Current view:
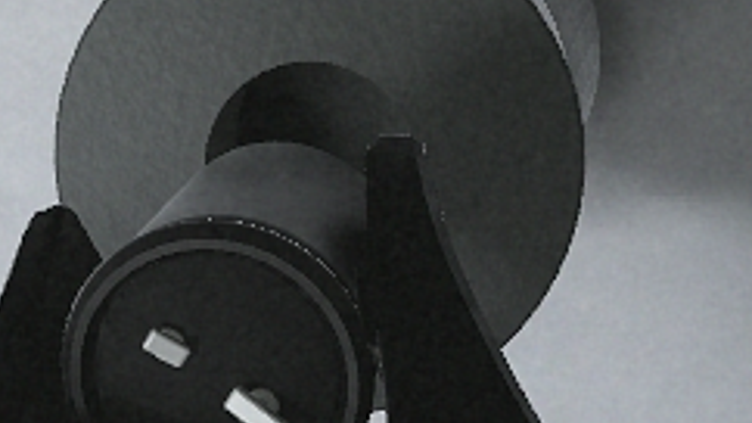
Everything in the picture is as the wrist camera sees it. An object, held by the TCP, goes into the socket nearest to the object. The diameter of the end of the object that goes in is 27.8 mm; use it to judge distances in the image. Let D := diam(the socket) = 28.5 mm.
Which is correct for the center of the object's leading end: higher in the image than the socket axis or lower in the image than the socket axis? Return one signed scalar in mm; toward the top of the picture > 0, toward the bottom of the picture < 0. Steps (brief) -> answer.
Leading end at (281, 256), socket at (309, 167)
Gap along the axis ≈ 29.6 mm
Pushed straight in, it lands at (311, 201)
Its miss has a component of 33.4 px toward the bottom of the picture
Scale that way ≈ 7.29 px/mm
Offset = 33.4 / 7.29 = 4.6 mm
Answer: -4.6
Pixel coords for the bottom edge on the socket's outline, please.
(306, 270)
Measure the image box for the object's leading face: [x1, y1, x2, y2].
[166, 140, 400, 368]
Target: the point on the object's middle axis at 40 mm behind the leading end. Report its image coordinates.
(219, 366)
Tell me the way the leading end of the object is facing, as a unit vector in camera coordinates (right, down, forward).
[0.23, -0.26, 0.94]
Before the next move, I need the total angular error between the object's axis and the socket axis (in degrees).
0°
